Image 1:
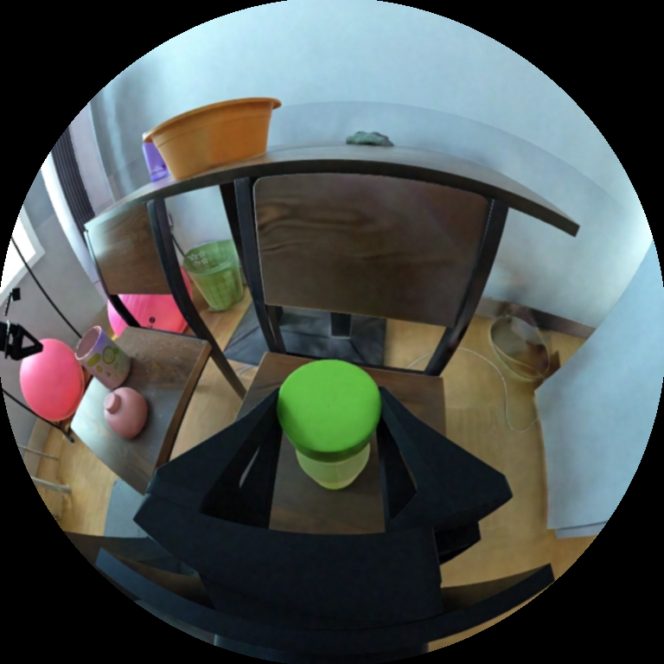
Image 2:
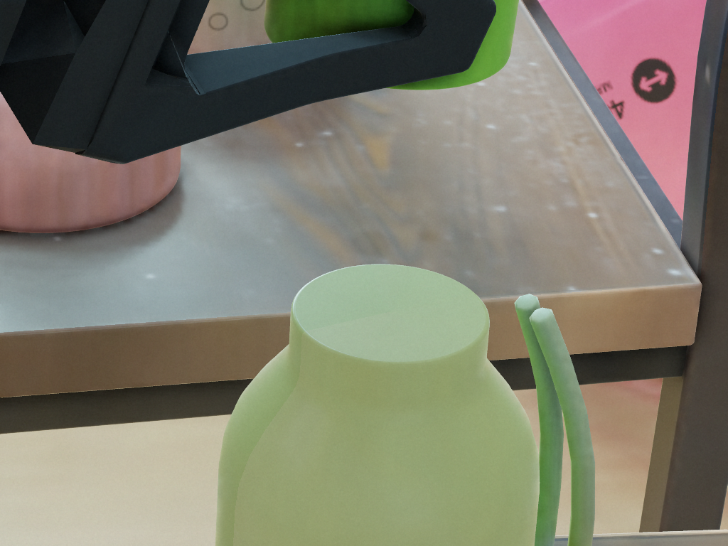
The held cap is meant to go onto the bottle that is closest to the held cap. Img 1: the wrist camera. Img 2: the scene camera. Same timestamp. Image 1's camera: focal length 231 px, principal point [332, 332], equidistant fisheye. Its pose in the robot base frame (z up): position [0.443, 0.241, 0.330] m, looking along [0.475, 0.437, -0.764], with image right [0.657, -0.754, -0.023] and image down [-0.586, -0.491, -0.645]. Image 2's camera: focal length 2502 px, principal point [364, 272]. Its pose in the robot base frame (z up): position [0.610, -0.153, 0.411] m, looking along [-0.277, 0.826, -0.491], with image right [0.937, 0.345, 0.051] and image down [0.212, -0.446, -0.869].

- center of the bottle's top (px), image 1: [331, 438]
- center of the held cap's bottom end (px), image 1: [329, 419]
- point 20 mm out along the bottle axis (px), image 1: [331, 431]
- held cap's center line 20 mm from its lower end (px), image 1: [328, 402]
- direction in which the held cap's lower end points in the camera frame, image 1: [0.02, 0.70, 0.72]
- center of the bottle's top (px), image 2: [390, 311]
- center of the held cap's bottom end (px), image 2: [386, 39]
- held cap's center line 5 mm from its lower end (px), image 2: [390, 15]
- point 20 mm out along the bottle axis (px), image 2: [396, 226]
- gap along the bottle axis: 62.2 mm
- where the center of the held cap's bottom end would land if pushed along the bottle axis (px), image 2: [370, 315]
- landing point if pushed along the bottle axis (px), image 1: [332, 443]
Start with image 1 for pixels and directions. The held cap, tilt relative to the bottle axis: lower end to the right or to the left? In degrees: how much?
0°
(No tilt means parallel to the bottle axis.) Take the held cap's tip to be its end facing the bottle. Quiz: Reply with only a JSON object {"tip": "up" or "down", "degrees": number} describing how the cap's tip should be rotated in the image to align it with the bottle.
{"tip": "up", "degrees": 4}
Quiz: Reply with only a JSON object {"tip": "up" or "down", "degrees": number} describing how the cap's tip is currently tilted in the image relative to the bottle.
{"tip": "down", "degrees": 4}
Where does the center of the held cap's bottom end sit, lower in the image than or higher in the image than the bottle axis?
lower
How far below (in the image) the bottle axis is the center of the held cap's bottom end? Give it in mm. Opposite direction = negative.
4.7
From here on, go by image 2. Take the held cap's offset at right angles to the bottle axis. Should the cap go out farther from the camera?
Yes
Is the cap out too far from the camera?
No
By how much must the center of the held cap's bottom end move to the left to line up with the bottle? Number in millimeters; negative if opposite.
-4.1
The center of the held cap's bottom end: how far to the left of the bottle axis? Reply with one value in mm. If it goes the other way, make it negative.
4.1
